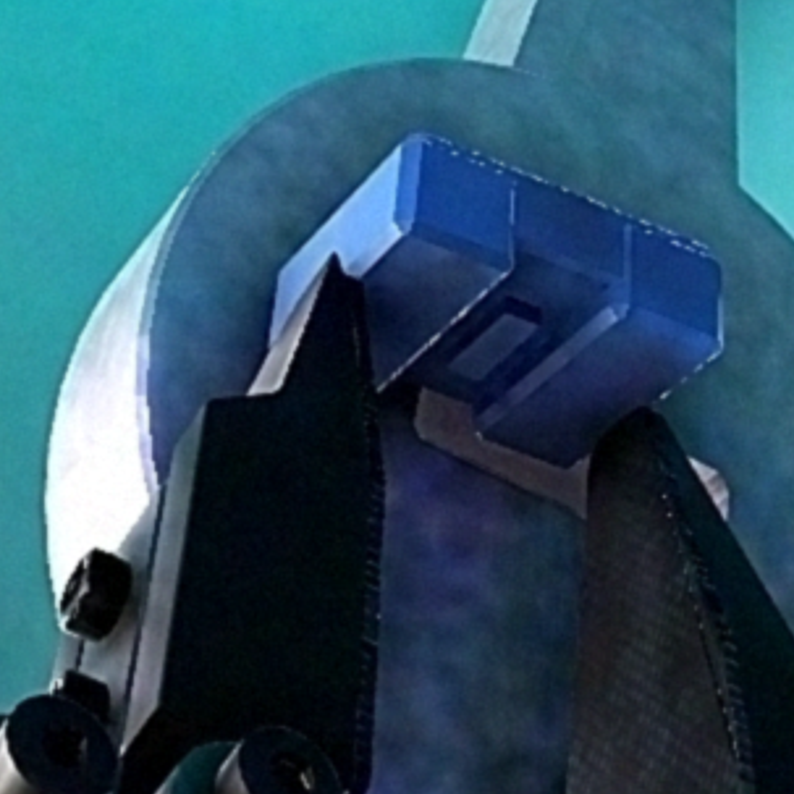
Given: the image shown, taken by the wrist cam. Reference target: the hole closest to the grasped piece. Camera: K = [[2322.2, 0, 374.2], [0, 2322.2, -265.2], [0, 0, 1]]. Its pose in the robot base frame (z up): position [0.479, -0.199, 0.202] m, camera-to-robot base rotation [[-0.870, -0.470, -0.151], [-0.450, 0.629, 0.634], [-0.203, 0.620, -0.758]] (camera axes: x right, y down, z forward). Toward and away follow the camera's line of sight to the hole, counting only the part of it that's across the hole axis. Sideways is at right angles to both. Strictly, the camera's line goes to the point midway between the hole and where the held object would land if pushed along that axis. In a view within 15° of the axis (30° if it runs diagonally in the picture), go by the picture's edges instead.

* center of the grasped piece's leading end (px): (423, 369)
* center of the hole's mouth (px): (576, 456)
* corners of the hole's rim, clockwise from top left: (434, 330), (730, 477), (720, 584), (411, 434)
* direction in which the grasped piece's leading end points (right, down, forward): [-0.47, 0.61, 0.64]
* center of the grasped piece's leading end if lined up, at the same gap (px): (582, 451)
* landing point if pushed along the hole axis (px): (418, 375)
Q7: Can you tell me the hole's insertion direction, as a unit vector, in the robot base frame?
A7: [0.00, 1.00, 0.00]
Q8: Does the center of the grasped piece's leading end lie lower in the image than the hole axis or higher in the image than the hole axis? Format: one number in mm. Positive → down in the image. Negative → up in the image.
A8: -13.8
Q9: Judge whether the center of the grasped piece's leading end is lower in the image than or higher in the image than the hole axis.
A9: higher
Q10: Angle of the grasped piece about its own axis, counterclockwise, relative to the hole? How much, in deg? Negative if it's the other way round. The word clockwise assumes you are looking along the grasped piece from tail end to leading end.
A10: 7.3
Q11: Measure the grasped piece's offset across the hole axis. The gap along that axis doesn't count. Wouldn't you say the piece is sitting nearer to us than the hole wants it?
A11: Yes
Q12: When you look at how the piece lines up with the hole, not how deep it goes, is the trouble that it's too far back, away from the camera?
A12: No
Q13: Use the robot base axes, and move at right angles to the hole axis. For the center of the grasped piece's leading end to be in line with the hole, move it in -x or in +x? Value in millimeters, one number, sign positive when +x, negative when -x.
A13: -15.7
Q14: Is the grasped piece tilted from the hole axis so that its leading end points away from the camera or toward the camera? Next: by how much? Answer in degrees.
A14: 0.0°
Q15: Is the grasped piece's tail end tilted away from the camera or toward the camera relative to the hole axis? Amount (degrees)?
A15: 0.0°
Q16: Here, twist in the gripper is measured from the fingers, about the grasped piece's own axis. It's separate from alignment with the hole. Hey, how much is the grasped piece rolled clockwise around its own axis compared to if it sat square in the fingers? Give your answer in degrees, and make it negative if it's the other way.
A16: -7.0
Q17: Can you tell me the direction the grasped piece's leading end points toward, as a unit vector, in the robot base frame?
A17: [0.02, 1.00, -0.01]
